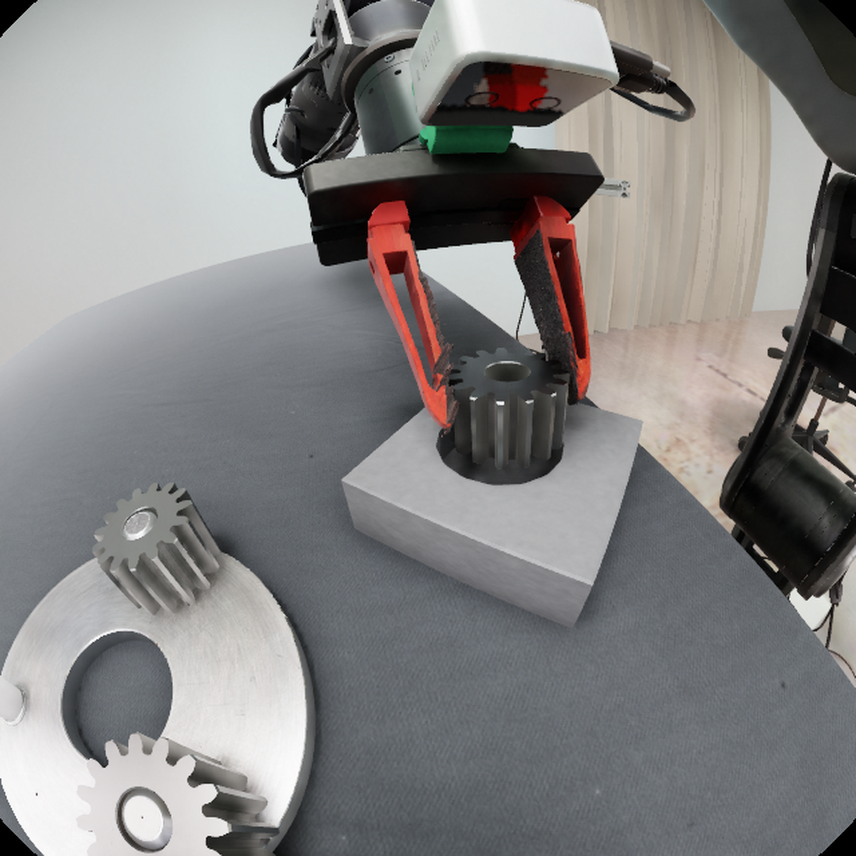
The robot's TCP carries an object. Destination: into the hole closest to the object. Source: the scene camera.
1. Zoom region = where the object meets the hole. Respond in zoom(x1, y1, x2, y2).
zoom(340, 270, 600, 530)
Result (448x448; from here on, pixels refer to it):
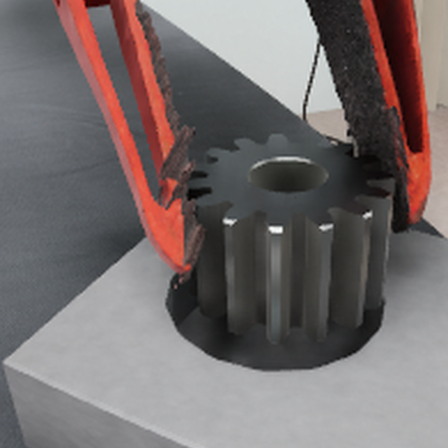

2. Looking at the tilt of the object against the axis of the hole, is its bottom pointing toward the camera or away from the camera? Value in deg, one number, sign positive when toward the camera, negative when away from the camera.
1

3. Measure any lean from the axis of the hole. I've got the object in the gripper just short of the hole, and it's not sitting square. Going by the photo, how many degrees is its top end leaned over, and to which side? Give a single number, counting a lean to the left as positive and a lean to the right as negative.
2°

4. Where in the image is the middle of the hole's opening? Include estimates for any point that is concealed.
[276, 295]

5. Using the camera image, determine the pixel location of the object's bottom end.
[286, 281]

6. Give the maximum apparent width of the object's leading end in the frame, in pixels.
196

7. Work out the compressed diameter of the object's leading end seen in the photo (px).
113

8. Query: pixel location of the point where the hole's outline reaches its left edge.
[167, 289]

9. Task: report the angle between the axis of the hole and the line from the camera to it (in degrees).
53

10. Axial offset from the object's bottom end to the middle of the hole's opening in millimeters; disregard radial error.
1.9 mm

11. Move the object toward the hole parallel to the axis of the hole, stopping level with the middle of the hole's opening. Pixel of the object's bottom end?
[286, 288]
